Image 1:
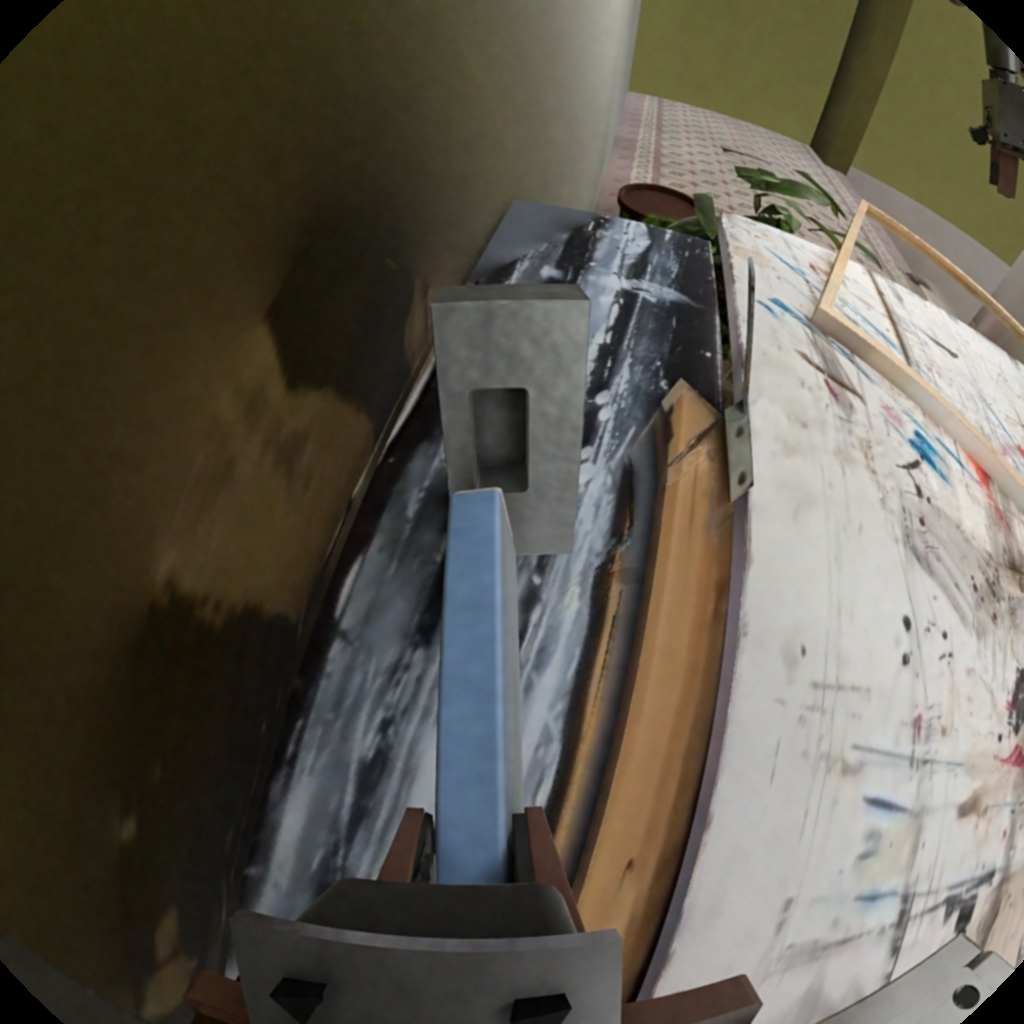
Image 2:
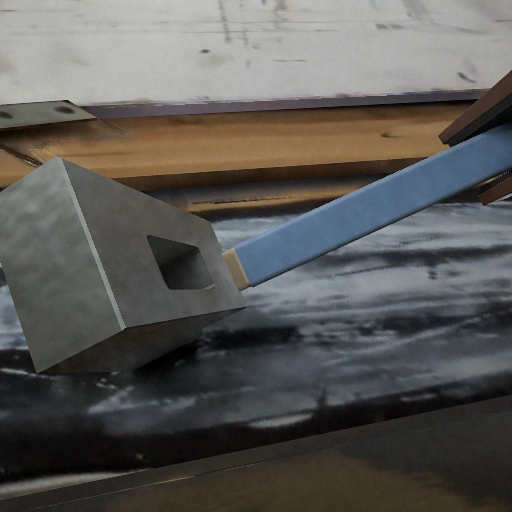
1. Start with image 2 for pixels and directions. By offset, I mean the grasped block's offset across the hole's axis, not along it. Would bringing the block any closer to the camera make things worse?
No
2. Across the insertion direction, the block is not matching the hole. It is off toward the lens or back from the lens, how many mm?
Back from the lens, 22 mm.
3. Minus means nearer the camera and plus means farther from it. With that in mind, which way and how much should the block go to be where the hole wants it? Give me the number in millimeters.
-22 mm
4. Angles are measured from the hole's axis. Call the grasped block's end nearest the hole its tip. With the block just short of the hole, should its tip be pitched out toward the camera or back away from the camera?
Back away from the camera
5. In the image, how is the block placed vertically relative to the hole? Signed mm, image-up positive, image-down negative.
-11 mm
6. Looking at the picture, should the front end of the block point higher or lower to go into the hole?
lower
